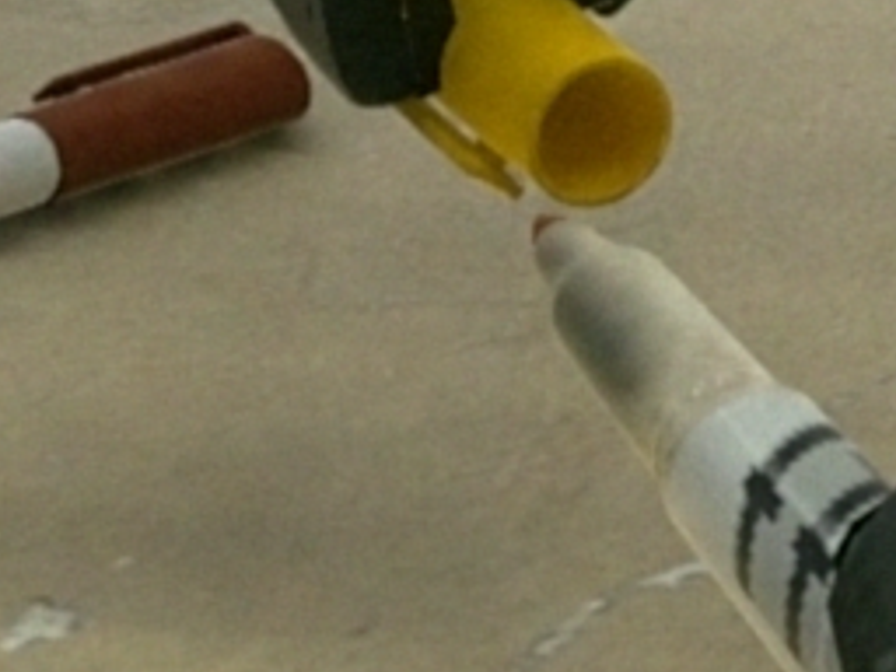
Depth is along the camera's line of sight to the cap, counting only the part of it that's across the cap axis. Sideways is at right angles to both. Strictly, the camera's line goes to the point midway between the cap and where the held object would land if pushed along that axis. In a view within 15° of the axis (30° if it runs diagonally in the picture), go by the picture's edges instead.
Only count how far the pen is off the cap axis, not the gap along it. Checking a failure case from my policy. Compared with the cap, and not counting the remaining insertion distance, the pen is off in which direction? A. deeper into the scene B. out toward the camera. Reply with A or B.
B

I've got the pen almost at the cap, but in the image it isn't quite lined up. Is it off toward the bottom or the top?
bottom

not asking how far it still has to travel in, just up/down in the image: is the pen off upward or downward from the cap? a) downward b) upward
a

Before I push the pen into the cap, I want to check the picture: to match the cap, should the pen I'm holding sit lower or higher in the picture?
higher

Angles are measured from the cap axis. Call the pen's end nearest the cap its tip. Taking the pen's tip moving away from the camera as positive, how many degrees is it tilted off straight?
6°

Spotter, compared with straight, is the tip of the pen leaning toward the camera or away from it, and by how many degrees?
Away from the camera, 6°
